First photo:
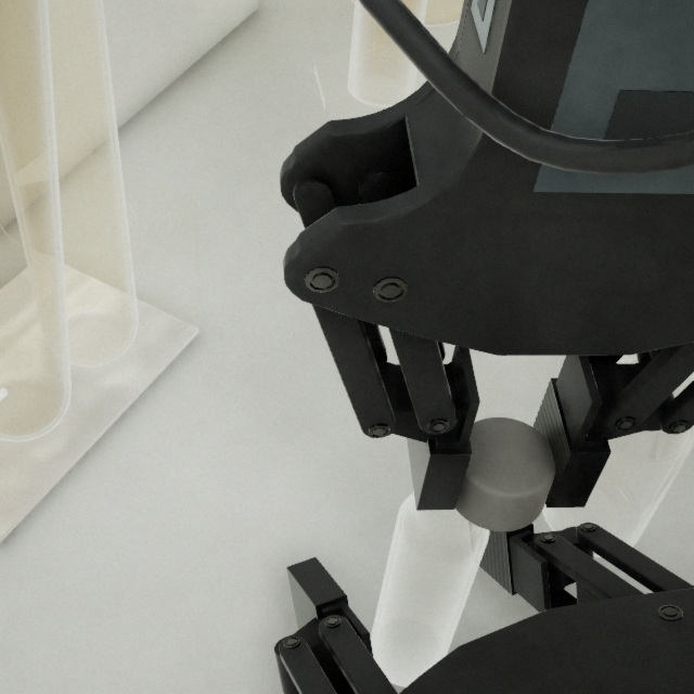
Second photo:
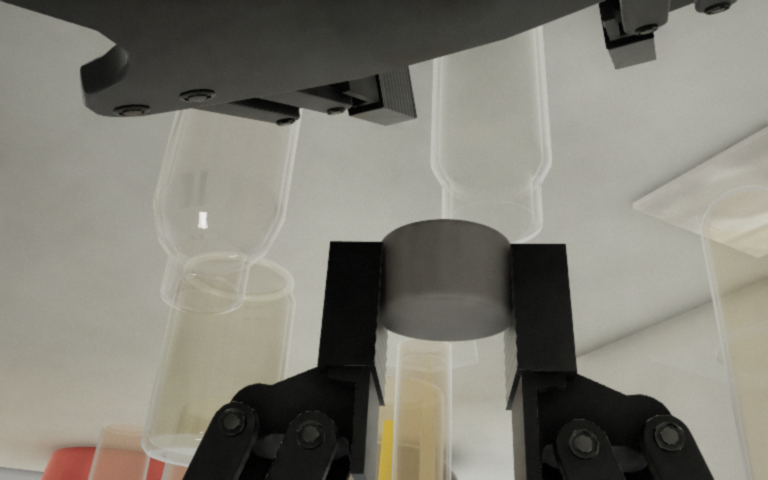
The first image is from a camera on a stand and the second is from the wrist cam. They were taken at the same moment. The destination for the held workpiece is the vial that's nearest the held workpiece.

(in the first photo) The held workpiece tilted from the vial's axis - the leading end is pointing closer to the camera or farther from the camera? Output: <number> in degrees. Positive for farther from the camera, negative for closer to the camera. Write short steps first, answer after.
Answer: Leading end at (495, 491)
10 mm back along its center line: (504, 461)
If it were straight, that would be at (505, 463)
The difference has a component of 1.8 px farther from the camera
At about 3.99 px/mm, that's 1.8 / 3.99 = 0.5 mm
Its rear end leans asin(0.5 / 10) = 3° that way, so its leading end points closer to the camera
Answer: -3
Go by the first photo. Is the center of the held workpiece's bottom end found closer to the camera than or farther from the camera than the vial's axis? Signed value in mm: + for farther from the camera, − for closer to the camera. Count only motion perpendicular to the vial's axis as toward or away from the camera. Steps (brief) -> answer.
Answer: The first photo: leading end at (495, 491), vial at (453, 490)
The second photo: leading end at (445, 247), vial at (492, 232)
Let g be the gap along the axis, d the offset away from the first photo's camera, and s the offset to the right in the first photo
s ≈ 8.4 mm
In the first photo it looks 2.2 mm out along the axis: 0.58 g + 0.81 d - 0.03 s = 2.2
In the second photo it looks 2.1 mm out along the axis: 0.87 g + 0.43 d - 0.22 s = 2.1
Solving: g = 4.7 mm, d = -0.3 mm
Answer: -0.3
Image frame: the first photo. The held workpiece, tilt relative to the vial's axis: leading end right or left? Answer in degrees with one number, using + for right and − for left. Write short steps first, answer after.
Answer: Leading end at (495, 491)
10 mm back along its center line: (504, 461)
If it were straight, that would be at (505, 463)
The difference has a component of 0.8 px left
At about 5.14 px/mm, that's 0.8 / 5.14 = 0.2 mm
Its rear end leans asin(0.2 / 10) = 1° that way, so its leading end points right
Answer: 1
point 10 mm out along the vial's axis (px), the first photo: (460, 462)
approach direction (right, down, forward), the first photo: [-0.08, 0.67, 0.74]
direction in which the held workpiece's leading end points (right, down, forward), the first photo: [-0.08, 0.71, 0.70]
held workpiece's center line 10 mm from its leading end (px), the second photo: (444, 308)
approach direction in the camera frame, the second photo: [0.05, -0.88, 0.47]
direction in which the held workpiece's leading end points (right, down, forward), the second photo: [0.05, -0.90, 0.43]
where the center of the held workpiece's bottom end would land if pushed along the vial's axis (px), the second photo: (445, 221)
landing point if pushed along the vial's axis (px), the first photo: (491, 504)
